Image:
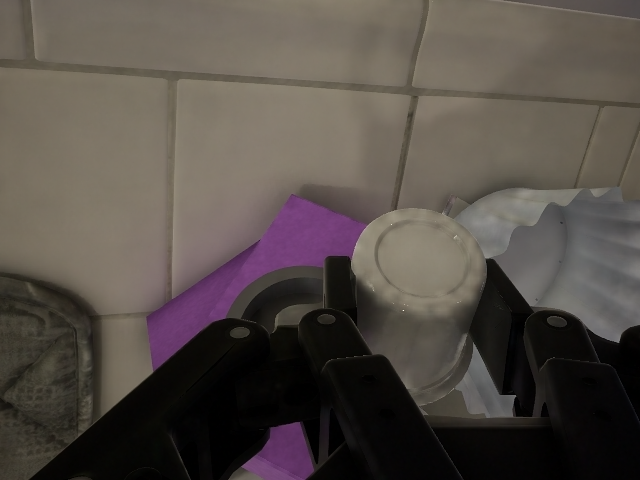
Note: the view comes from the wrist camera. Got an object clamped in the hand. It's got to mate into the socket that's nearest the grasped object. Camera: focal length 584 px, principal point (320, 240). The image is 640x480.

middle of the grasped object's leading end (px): (396, 333)
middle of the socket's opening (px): (305, 335)
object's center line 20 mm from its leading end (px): (406, 303)
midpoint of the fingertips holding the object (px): (406, 285)
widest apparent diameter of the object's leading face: 154 px
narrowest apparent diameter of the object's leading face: 134 px
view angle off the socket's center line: 27°
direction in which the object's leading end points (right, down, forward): [-0.05, 0.59, 0.81]
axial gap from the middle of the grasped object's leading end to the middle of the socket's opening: 24 mm
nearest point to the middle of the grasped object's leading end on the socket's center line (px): (308, 302)
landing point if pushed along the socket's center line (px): (385, 364)
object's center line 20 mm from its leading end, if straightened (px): (407, 303)
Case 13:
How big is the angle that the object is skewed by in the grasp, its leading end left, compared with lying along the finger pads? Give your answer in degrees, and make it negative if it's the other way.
1
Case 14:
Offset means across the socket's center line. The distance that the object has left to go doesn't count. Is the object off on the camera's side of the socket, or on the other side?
the camera's side
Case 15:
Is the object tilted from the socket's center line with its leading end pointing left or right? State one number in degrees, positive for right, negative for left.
1
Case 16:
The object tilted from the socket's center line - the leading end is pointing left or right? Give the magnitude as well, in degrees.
1° right
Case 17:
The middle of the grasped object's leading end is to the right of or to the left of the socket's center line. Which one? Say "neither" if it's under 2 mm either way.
right
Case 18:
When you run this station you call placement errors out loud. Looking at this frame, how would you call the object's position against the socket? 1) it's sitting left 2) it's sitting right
2
